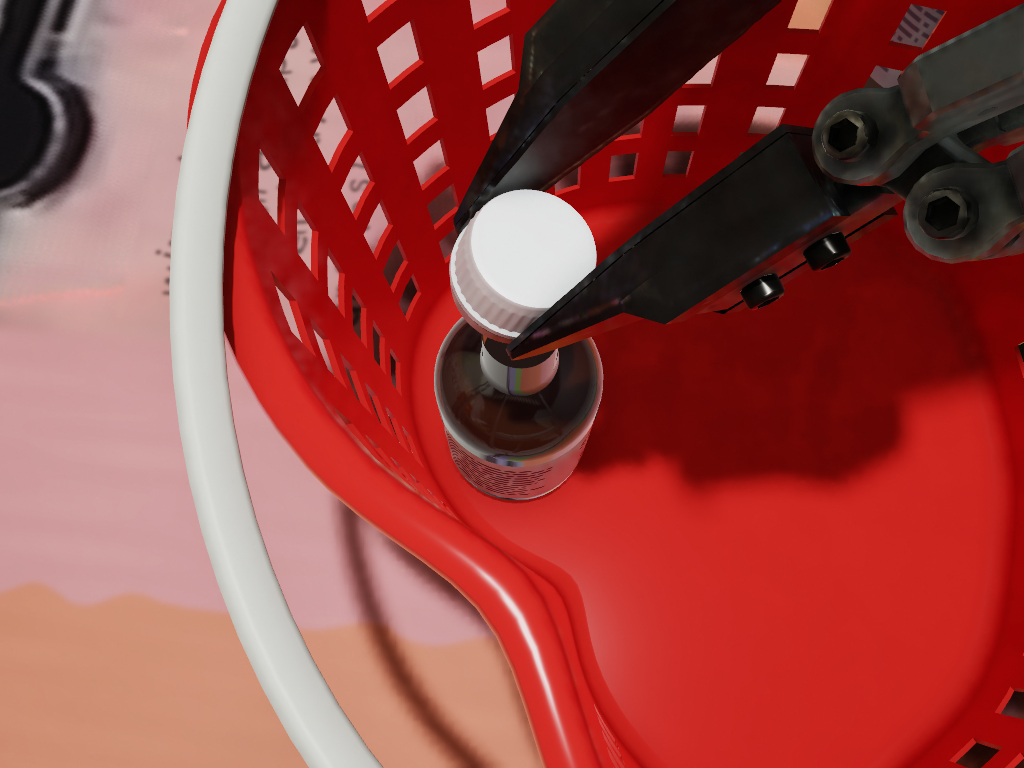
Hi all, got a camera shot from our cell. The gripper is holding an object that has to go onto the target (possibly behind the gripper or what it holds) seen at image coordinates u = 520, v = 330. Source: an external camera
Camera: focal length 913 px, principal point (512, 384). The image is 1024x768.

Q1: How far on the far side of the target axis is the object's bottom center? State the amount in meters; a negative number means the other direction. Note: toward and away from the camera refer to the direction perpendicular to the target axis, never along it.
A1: +0.0035
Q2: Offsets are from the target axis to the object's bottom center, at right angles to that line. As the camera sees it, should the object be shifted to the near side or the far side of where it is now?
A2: the near side
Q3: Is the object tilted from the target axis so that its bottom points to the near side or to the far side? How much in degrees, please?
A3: 1 degree to the near side
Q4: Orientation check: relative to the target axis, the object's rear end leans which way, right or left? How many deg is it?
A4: 14 degrees right
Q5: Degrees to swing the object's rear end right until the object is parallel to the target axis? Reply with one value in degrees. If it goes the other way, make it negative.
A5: -14
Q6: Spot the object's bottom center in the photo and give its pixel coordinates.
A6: (511, 286)
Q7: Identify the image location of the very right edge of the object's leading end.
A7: (571, 294)
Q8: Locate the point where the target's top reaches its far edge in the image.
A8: (521, 293)
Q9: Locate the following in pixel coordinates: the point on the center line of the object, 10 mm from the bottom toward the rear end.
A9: (526, 261)
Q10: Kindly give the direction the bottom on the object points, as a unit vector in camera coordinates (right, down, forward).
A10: [-0.24, 0.30, 0.92]
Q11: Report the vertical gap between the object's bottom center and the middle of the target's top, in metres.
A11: 0.0117
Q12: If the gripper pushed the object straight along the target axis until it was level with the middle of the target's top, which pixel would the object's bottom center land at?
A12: (510, 311)
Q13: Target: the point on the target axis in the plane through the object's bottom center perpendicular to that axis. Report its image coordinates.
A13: (521, 306)
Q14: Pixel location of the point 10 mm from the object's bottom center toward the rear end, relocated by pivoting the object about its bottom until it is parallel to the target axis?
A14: (511, 261)
